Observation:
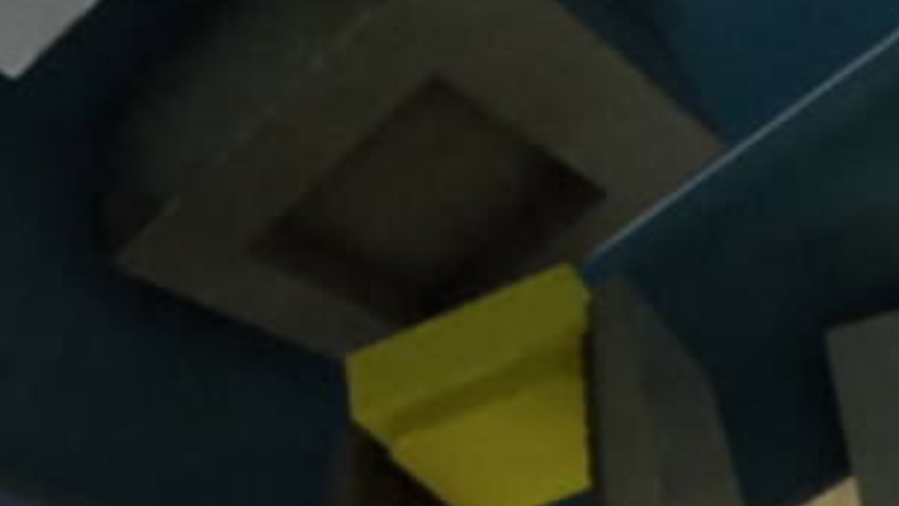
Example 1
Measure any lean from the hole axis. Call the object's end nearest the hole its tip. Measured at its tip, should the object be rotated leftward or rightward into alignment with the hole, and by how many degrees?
Leftward, 7°

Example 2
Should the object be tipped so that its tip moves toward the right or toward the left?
Its tip should move toward the left.

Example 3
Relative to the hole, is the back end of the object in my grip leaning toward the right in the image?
No

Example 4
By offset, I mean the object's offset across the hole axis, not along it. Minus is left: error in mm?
3.2 mm

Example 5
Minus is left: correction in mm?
-3.2 mm

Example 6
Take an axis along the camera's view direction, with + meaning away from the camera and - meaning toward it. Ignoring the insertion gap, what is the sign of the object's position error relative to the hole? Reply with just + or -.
+

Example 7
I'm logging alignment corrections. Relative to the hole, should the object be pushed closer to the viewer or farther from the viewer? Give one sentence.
It should be pushed closer to the viewer.

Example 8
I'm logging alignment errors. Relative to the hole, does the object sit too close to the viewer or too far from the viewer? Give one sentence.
It sits too far from the viewer.

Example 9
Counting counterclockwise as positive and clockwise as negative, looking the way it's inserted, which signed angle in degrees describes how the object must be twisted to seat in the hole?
16°

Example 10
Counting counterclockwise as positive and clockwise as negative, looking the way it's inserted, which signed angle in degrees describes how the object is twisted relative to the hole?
-16°
